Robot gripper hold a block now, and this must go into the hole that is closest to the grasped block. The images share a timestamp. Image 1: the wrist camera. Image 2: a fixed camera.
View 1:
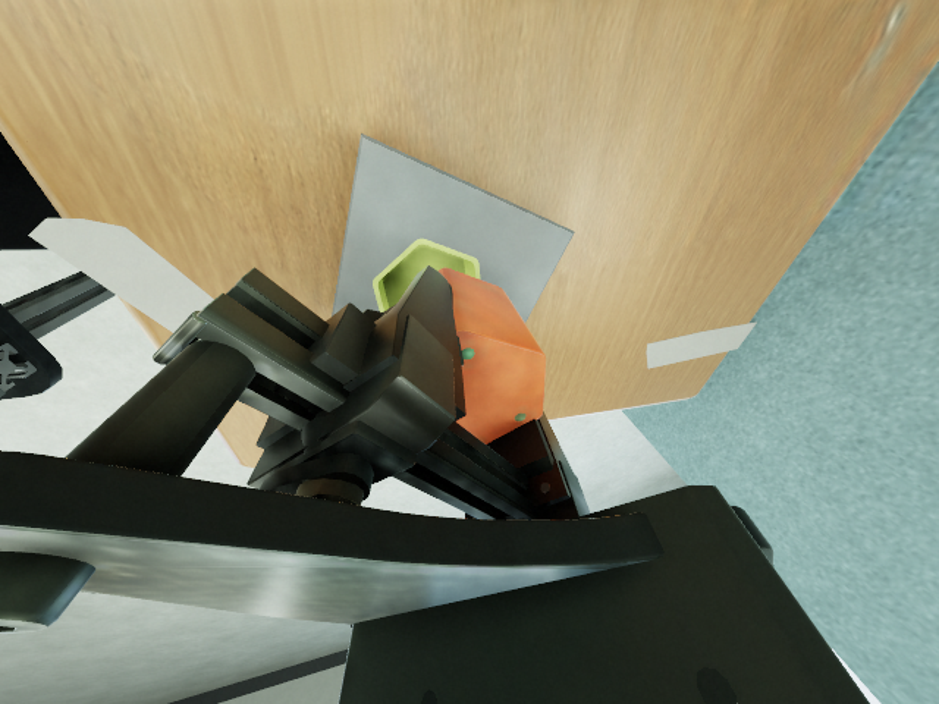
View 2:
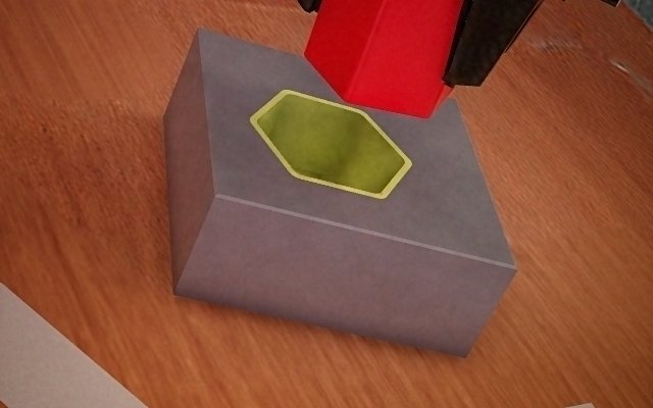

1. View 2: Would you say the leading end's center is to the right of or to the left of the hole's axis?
Right
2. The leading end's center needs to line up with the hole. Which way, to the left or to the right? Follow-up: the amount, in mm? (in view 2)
Left, 3.5 mm
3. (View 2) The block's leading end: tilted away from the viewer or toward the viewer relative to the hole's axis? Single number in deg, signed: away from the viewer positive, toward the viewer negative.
2
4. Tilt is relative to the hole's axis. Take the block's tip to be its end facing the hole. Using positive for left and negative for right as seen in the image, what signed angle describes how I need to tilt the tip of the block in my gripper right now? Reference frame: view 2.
4°
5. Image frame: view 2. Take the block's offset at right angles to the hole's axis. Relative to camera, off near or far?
Far
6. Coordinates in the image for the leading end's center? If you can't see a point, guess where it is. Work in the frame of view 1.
(451, 326)
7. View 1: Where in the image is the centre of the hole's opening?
(430, 298)
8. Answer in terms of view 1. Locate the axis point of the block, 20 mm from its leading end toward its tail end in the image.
(458, 359)
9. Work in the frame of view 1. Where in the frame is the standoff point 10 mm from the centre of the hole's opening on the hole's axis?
(433, 309)
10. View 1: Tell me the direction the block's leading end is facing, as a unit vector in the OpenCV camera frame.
[-0.16, -0.57, 0.80]
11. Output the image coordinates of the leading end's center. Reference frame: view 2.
(377, 71)
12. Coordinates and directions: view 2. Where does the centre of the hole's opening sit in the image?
(330, 142)
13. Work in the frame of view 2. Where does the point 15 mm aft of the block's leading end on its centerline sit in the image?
(395, 25)
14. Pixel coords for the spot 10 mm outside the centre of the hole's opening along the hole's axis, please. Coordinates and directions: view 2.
(343, 113)
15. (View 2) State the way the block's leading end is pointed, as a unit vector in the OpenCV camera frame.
[-0.30, 0.77, 0.56]
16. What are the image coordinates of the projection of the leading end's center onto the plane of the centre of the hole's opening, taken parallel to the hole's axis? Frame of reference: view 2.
(344, 142)
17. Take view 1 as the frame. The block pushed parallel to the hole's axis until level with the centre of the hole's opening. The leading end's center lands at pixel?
(441, 297)
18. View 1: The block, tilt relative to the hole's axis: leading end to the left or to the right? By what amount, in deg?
Right, 4°
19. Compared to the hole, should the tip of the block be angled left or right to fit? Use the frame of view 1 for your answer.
Left.
